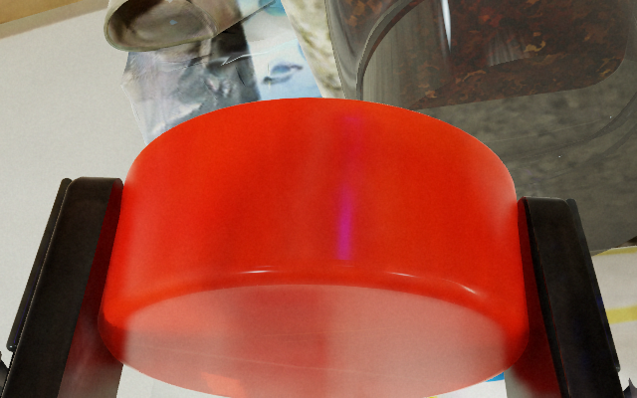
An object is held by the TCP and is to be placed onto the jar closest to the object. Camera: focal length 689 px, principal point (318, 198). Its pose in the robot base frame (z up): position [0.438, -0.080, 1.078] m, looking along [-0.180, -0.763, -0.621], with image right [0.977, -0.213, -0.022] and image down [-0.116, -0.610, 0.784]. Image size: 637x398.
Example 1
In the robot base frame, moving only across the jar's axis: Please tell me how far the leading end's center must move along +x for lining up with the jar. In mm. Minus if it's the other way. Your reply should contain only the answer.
30.8
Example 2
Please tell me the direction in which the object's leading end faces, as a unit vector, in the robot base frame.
[0.04, 0.15, -0.99]
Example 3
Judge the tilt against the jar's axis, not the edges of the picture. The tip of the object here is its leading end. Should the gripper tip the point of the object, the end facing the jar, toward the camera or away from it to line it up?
Away from it
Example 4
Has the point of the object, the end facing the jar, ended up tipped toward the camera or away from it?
Toward the camera
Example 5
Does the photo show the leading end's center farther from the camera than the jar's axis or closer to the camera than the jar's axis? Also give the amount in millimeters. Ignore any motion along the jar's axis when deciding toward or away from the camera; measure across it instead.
5.6 mm closer
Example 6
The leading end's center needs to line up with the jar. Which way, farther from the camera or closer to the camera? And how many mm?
5.6 mm farther
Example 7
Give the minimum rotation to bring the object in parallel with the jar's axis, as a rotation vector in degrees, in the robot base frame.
[-9, 2, 0]
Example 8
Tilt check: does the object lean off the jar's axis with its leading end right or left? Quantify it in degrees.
1.9° right
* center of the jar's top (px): (527, 184)
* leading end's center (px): (318, 211)
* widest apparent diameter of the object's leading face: 390 px
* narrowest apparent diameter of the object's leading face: 190 px
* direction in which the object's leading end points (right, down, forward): [0.03, -0.87, 0.49]
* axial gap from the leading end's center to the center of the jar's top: 5.9 mm
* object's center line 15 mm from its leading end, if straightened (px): (316, 301)
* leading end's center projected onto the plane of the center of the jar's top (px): (319, 180)
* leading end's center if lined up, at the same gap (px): (534, 215)
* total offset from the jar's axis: 31.5 mm
